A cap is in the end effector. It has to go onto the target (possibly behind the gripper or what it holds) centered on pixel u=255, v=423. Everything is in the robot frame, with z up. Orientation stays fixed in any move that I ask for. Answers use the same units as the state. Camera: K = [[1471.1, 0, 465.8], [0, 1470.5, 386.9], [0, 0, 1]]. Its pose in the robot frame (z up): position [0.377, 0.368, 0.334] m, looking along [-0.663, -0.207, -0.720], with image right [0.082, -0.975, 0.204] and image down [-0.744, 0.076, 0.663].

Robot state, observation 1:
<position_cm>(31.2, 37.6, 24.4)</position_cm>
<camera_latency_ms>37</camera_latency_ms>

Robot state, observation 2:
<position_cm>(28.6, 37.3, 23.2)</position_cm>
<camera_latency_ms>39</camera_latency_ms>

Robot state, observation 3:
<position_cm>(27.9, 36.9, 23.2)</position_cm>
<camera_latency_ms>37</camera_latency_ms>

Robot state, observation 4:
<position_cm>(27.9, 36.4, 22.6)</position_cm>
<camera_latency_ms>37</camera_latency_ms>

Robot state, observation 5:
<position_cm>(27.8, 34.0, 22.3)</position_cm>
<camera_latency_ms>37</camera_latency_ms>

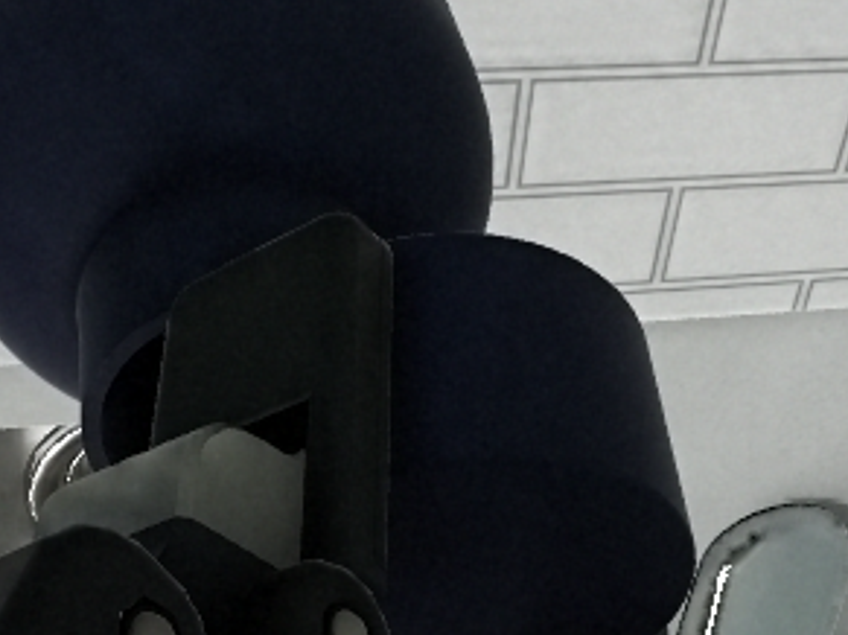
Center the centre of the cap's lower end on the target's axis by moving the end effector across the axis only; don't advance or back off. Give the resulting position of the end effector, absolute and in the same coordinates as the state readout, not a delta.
(26.6, 35.8, 22.3)
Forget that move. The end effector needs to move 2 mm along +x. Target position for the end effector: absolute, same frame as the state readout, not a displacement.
(28.0, 34.0, 22.3)
